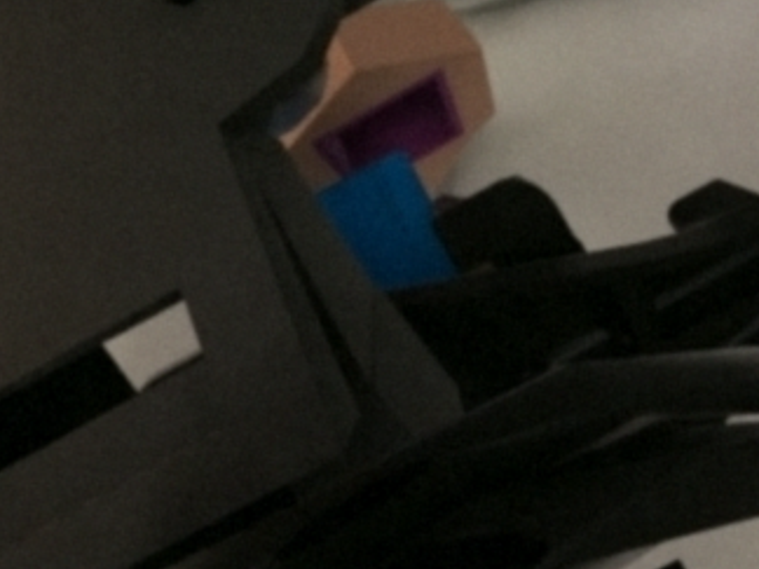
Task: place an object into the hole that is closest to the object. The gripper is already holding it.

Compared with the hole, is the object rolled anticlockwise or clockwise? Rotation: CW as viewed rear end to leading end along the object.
clockwise
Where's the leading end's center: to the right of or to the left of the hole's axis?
left
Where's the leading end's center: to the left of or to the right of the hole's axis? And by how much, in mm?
left, 25.5 mm
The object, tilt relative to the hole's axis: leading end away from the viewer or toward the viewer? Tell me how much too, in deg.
toward, 5°
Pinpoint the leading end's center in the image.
(354, 200)
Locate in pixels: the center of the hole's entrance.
(395, 138)
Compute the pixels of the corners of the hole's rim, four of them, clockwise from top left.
(322, 142), (435, 77), (456, 134), (362, 188)
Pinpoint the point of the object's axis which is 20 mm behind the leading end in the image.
(376, 250)
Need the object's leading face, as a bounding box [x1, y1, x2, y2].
[274, 146, 418, 244]
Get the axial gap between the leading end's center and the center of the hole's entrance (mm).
19.3 mm
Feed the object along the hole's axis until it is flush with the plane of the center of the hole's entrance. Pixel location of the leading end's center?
(336, 159)
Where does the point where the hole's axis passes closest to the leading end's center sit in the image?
(417, 176)
